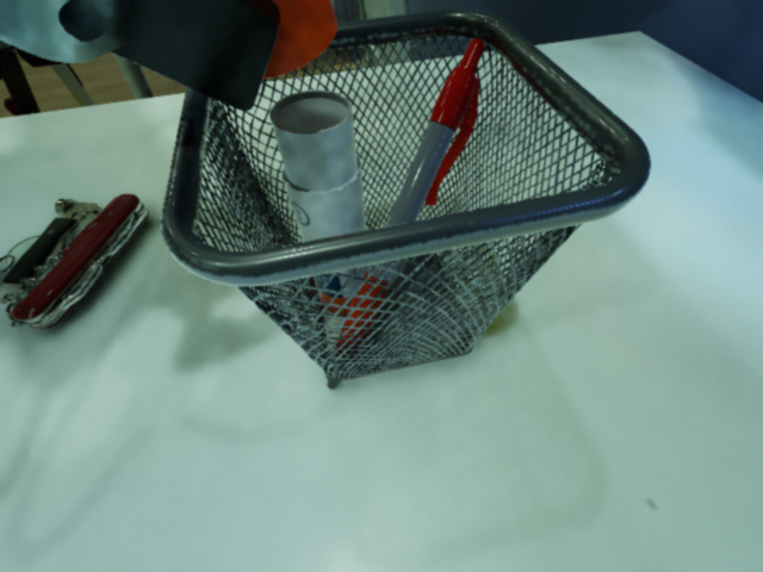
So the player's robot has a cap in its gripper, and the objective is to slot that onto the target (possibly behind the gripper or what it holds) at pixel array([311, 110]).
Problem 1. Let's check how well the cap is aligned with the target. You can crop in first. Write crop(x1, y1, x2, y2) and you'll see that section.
crop(180, 0, 380, 200)
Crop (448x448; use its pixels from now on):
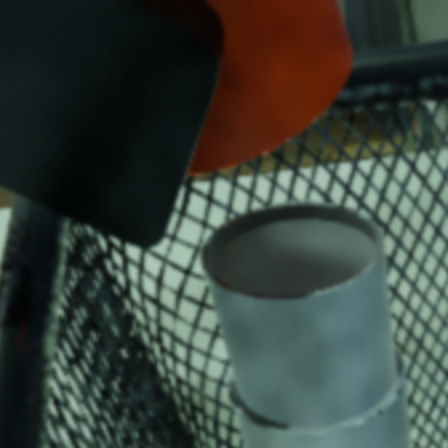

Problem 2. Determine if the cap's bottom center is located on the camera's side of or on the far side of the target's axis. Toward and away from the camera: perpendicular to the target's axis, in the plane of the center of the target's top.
Camera's side

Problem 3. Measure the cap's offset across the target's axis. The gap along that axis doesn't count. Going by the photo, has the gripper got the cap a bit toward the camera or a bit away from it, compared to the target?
A bit toward the camera, 2.1 mm.

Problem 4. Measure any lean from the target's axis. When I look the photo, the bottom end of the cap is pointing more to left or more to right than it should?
right

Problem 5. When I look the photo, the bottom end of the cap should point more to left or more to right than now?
left

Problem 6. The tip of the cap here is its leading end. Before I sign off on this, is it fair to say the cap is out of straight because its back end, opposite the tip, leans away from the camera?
No

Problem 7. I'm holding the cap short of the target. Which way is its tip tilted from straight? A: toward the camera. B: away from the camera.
B
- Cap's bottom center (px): [233, 94]
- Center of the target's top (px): [293, 246]
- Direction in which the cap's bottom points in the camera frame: [0.21, 0.43, 0.88]
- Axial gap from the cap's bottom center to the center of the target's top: 17.9 mm
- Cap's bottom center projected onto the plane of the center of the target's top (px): [269, 258]
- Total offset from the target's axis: 3.8 mm
